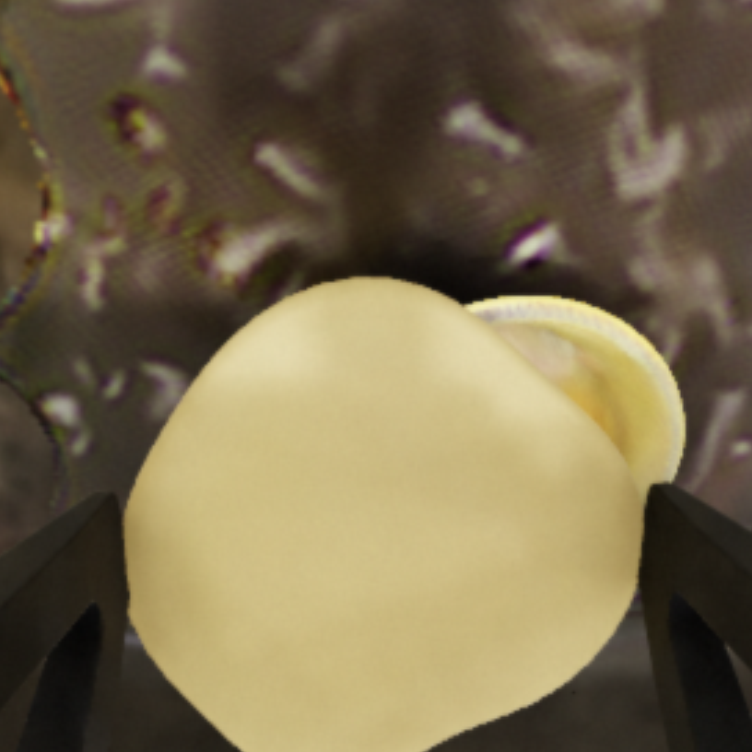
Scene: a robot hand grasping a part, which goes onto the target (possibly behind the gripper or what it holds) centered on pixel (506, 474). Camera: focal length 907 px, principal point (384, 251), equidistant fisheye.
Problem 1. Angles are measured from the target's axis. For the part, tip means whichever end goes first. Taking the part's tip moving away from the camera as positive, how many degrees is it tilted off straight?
11°

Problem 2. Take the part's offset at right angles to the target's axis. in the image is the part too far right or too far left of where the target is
too far left

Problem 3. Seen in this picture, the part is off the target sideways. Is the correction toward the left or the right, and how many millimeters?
Toward the right, 17.7 mm

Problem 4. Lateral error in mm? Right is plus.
-17.7 mm
